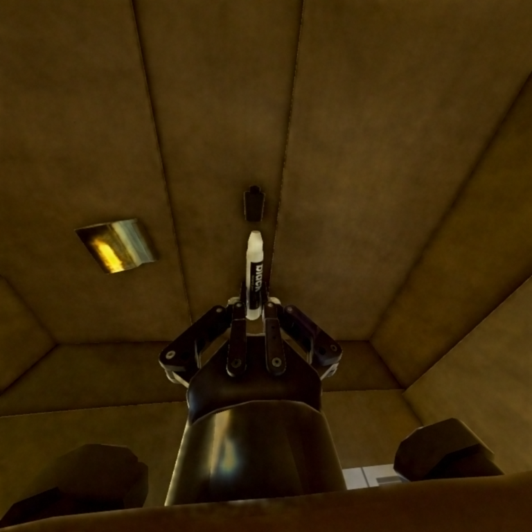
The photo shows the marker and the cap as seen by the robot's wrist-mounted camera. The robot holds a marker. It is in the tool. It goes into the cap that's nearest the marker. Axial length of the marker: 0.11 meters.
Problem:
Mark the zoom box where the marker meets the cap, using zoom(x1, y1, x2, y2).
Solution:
zoom(200, 190, 300, 290)
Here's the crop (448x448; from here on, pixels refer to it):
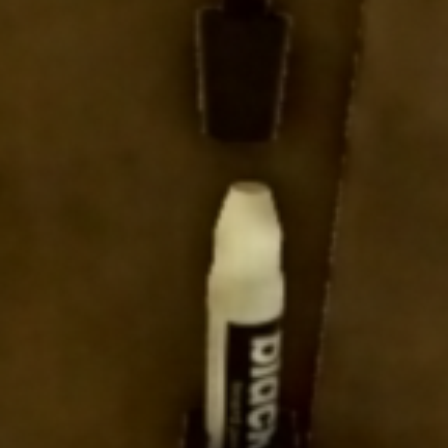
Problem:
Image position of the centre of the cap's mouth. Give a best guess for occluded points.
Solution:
(239, 133)
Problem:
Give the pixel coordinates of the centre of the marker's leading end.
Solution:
(249, 187)
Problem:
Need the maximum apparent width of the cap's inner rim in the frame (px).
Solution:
72 px
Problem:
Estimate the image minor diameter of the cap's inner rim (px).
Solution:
16 px
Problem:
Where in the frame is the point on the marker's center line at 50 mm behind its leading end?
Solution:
(241, 383)
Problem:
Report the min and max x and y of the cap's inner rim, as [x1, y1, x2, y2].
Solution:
[203, 125, 275, 141]
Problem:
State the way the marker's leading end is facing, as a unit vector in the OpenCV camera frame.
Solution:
[0.07, -0.87, -0.48]
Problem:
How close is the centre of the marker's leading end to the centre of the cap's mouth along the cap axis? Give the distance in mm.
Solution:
11 mm
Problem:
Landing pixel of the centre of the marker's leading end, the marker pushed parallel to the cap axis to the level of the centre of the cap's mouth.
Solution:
(252, 133)
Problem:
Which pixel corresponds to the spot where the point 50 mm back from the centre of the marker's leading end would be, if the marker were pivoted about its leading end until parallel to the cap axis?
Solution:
(240, 384)
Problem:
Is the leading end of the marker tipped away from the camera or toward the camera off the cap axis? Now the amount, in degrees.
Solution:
toward, 0.5 degrees
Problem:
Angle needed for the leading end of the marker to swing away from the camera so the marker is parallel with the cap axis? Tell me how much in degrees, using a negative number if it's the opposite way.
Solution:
0.5
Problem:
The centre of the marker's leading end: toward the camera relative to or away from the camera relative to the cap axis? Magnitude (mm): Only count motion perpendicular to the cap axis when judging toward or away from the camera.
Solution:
Hard to tell from this view: somewhere between 4 mm toward and 8 mm away. I'd look again from closer, or from another side.
